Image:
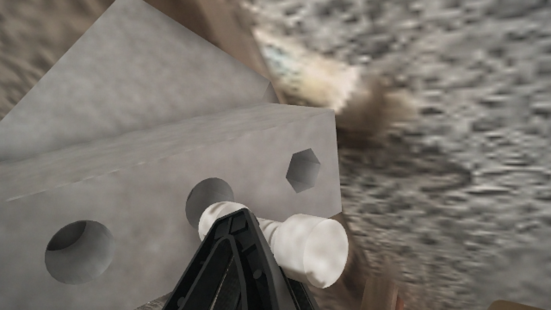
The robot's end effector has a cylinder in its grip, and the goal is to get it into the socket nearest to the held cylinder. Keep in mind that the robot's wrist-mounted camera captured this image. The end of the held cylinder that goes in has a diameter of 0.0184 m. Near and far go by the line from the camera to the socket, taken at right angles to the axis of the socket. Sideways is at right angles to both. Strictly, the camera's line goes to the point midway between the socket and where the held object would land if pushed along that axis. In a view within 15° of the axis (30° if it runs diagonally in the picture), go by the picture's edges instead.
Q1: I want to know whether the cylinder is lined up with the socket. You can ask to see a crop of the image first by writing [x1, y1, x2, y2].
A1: [120, 50, 380, 310]
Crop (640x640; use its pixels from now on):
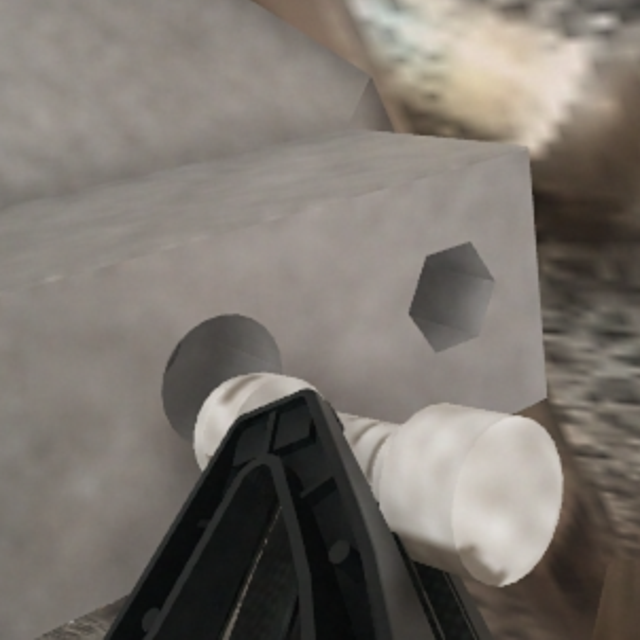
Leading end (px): [241, 432]
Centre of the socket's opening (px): [224, 381]
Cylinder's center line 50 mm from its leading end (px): [496, 497]
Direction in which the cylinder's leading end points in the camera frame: [-0.68, -0.03, 0.73]
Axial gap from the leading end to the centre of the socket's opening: 3 mm
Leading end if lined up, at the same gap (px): [233, 386]
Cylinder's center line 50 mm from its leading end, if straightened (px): [470, 556]
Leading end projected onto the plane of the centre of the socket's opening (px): [231, 427]
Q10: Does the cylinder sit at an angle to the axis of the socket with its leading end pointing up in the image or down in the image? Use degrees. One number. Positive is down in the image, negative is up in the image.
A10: 8
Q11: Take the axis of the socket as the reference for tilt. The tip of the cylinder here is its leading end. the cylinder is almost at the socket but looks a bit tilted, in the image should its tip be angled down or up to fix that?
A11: its tip should be angled up.
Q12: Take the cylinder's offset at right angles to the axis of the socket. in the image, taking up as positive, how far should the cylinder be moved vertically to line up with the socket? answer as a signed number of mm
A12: +5 mm
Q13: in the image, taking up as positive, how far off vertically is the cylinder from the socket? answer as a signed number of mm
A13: -5 mm
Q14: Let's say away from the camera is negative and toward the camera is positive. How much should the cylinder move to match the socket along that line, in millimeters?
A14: +5 mm
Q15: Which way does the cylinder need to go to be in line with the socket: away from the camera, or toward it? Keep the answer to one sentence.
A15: It needs to go toward the camera.
